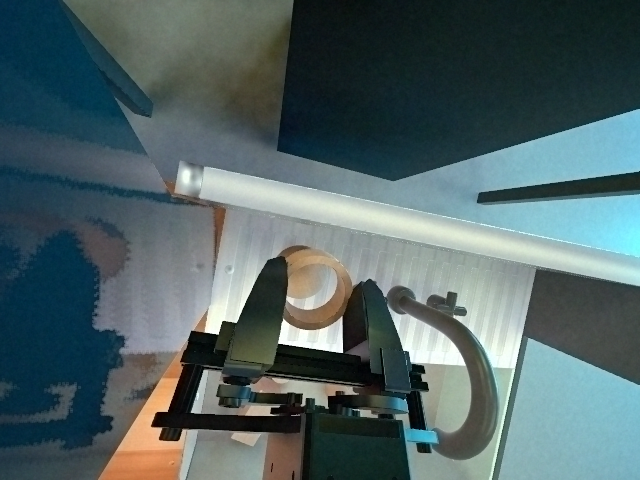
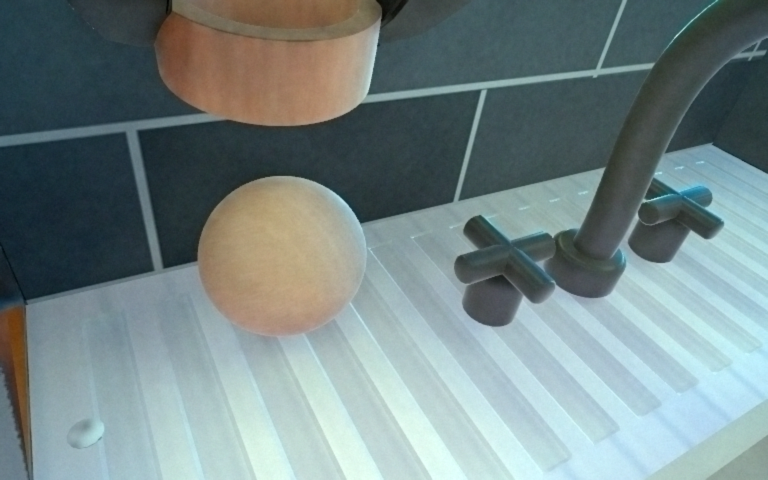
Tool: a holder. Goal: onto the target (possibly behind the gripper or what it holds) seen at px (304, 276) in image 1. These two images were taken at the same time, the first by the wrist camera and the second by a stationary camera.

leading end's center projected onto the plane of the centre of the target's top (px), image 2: x=270, y=186
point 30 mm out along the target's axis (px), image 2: x=283, y=62
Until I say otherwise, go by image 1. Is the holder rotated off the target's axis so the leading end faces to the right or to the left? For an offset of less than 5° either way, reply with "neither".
neither
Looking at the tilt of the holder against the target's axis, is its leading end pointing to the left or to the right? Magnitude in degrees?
2.0° right
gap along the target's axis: 2.81 cm
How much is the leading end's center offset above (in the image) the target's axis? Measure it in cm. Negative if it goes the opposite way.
+0.24
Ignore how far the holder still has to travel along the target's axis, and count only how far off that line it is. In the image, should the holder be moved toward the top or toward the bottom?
Bottom
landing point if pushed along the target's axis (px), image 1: x=301, y=273
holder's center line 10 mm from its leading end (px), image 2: x=269, y=18
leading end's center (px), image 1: x=310, y=283
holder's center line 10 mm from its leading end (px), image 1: x=313, y=290
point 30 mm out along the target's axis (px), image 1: x=314, y=288
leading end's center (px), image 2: x=268, y=68
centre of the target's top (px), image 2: x=283, y=189
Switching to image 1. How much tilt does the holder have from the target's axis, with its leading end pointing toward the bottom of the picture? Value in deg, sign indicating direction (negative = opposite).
-6.8
